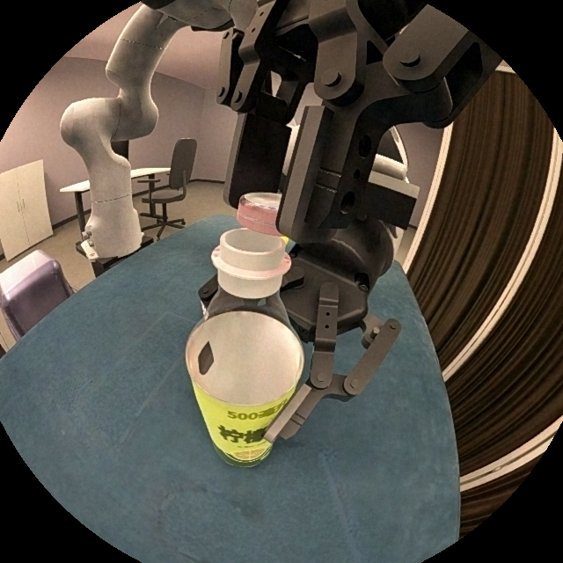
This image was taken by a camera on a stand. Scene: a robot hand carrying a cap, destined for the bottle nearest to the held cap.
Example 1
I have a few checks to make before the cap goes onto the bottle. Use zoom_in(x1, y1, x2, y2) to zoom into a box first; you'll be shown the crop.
zoom_in(190, 140, 370, 320)
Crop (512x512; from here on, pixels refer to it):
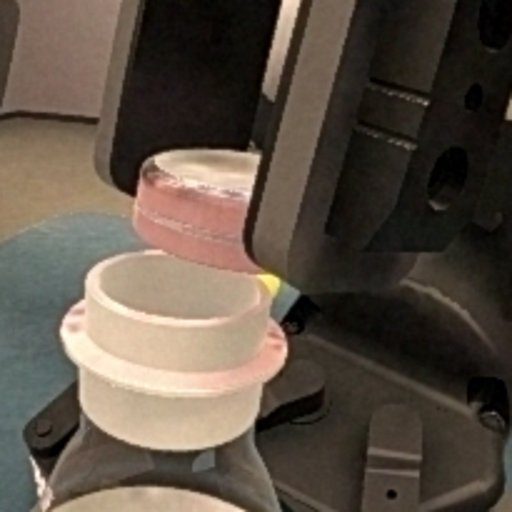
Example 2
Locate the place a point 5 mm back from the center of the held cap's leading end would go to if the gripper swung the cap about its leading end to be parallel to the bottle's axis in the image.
(248, 196)
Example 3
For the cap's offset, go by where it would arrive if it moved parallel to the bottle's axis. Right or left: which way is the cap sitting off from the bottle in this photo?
right
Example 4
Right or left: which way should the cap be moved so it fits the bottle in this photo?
left
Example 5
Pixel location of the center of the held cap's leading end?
(243, 233)
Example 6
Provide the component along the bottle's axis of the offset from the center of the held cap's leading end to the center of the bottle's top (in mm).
7.4 mm
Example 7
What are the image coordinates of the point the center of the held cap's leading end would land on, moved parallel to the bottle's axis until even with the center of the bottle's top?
(235, 285)
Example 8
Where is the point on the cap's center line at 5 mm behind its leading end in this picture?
(249, 196)
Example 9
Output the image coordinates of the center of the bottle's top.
(179, 281)
